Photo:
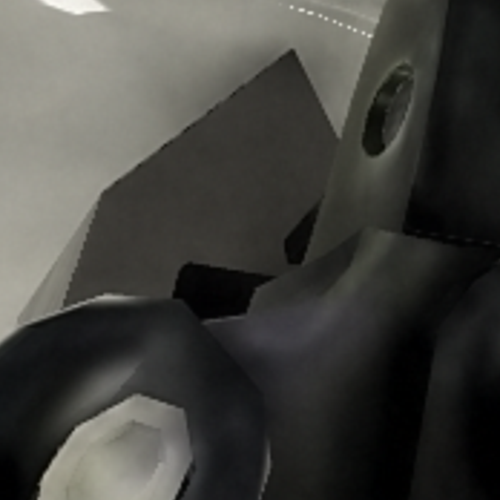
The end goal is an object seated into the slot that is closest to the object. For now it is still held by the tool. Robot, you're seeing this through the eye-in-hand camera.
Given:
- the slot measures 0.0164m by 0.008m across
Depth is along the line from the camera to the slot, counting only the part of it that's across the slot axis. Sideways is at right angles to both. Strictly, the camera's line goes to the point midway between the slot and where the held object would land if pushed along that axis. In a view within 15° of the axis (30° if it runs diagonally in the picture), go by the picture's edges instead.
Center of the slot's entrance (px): [243, 305]
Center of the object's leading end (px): [324, 246]
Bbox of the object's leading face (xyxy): [278, 226, 367, 268]
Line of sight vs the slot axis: 30.4°
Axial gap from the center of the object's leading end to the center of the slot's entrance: 4.2 mm
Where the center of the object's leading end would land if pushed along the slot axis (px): [309, 262]

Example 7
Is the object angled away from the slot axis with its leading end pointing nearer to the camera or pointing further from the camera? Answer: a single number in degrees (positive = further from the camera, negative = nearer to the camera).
1.2

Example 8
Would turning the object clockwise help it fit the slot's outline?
Yes.

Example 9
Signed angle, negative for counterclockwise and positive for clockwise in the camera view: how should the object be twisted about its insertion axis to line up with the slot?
21.8°

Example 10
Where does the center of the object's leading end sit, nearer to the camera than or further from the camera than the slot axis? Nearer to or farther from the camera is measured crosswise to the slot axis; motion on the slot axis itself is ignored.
Further

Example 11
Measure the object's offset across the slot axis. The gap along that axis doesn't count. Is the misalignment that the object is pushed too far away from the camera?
Yes
